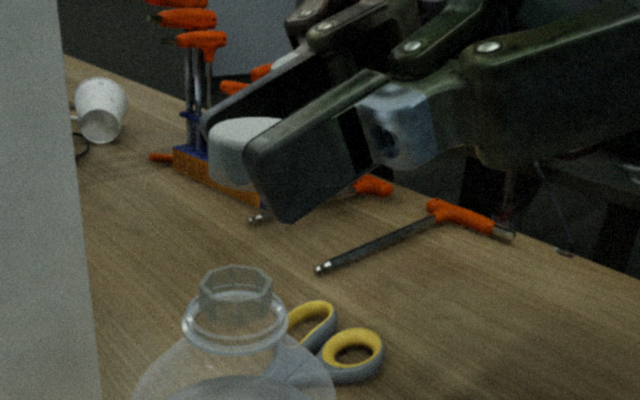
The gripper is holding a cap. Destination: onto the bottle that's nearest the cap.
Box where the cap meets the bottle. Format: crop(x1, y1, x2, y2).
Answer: crop(140, 50, 420, 330)
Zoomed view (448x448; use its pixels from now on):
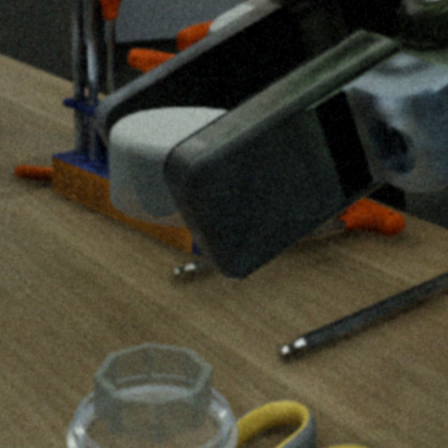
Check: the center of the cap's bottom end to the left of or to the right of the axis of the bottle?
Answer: Right
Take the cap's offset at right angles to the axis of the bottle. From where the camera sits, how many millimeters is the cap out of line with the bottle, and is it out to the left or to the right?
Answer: 5.8 mm, to the right
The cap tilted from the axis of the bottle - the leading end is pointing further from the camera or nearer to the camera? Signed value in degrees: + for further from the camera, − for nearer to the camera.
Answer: +1
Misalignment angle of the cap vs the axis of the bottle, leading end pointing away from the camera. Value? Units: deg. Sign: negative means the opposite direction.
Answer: +1
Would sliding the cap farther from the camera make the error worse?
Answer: No
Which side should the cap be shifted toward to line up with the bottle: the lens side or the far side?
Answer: the far side
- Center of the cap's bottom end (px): (191, 196)
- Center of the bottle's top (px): (153, 371)
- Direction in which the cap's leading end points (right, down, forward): [-0.06, 0.92, 0.40]
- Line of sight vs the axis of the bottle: 59 degrees
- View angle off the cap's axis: 69 degrees
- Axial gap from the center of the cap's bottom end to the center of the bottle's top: 32.6 mm
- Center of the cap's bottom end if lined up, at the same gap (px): (154, 193)
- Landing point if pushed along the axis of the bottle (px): (187, 374)
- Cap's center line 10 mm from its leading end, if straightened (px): (193, 134)
